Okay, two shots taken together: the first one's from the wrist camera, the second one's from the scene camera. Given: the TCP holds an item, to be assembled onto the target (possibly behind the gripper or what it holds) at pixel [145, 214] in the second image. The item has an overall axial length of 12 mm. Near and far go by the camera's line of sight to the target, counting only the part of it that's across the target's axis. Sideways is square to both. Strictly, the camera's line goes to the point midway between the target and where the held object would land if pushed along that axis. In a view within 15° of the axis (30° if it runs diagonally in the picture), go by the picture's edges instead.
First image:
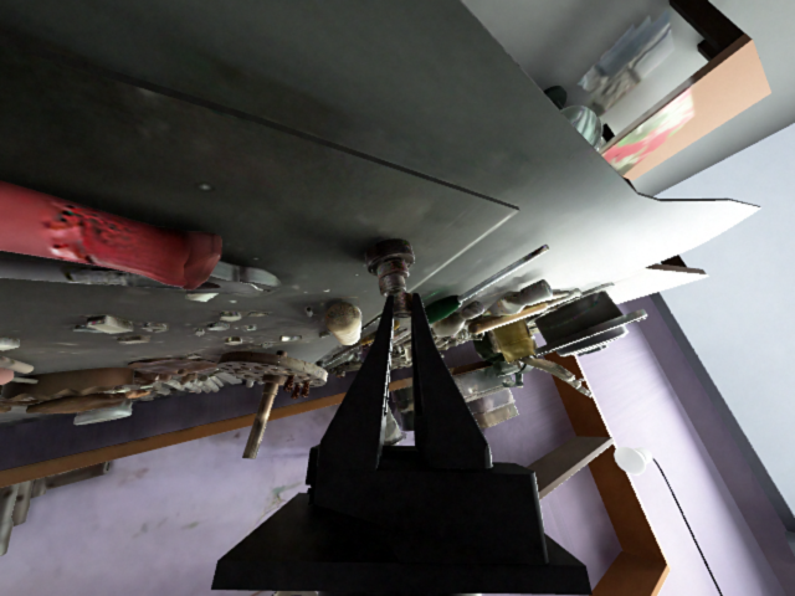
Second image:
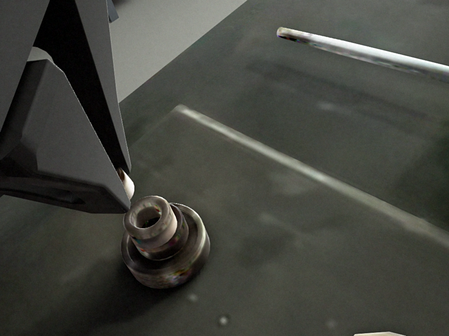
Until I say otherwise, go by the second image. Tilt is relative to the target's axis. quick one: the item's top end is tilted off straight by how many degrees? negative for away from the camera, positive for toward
+11°
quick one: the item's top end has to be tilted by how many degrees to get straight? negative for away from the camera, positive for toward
-11°
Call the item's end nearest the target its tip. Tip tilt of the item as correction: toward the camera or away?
As correction, the tip should be tilted 11° toward the camera.
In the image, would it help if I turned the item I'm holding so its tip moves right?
No
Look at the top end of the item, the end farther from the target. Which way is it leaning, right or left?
Left
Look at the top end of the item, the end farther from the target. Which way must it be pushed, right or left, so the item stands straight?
Right
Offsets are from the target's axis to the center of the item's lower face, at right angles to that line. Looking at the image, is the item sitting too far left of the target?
Yes
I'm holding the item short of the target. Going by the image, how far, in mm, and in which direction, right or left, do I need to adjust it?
3.9 mm, right
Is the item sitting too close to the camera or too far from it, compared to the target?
Too far
